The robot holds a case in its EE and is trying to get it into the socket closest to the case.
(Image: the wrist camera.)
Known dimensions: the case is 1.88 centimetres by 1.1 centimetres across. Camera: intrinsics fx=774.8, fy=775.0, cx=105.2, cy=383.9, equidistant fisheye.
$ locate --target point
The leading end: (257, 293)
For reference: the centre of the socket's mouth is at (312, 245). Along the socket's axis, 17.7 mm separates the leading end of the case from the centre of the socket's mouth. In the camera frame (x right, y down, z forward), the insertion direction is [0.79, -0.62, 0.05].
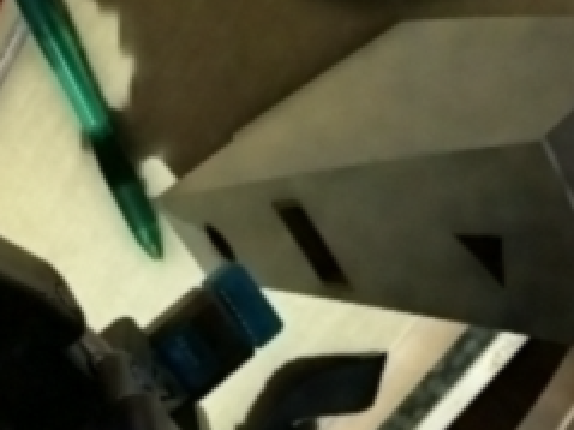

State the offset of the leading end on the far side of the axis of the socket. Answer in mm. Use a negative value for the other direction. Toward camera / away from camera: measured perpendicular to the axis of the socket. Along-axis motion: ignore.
-0.1

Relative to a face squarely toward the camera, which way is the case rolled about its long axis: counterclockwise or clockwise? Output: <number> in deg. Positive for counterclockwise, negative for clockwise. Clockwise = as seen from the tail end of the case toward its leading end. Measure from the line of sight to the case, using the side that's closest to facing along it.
-16
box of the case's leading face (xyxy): [225, 259, 289, 327]
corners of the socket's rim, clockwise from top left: (275, 208), (300, 206), (350, 285), (322, 281)
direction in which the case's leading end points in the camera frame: [0.77, -0.64, 0.04]
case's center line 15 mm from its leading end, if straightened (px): (206, 333)
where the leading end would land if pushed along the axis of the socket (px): (314, 247)
